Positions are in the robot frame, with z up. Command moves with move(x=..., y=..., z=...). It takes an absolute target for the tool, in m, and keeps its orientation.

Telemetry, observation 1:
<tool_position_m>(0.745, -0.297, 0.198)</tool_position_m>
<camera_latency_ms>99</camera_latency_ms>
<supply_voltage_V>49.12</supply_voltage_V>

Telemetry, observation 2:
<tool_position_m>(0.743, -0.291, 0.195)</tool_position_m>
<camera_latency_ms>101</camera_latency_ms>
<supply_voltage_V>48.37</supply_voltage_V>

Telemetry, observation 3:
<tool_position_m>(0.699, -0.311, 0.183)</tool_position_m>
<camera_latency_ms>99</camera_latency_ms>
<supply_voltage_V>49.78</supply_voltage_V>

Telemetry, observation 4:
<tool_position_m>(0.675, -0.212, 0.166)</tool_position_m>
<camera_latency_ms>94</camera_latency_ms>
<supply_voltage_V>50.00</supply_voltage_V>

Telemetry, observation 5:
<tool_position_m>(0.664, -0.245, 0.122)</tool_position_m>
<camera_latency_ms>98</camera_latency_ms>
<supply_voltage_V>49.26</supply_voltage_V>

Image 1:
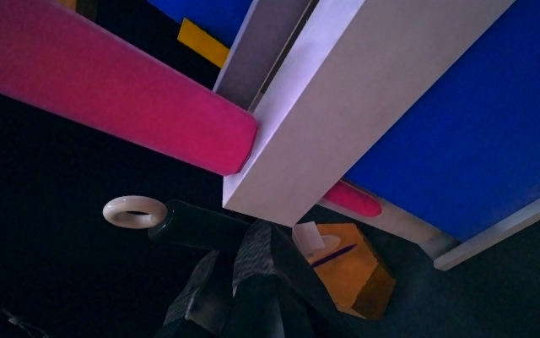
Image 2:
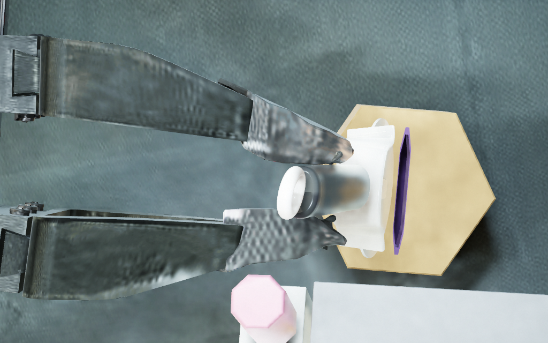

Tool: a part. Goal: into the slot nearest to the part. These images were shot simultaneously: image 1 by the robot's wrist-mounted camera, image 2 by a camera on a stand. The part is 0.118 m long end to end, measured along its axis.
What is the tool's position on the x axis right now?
0.664 m
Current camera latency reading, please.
98 ms
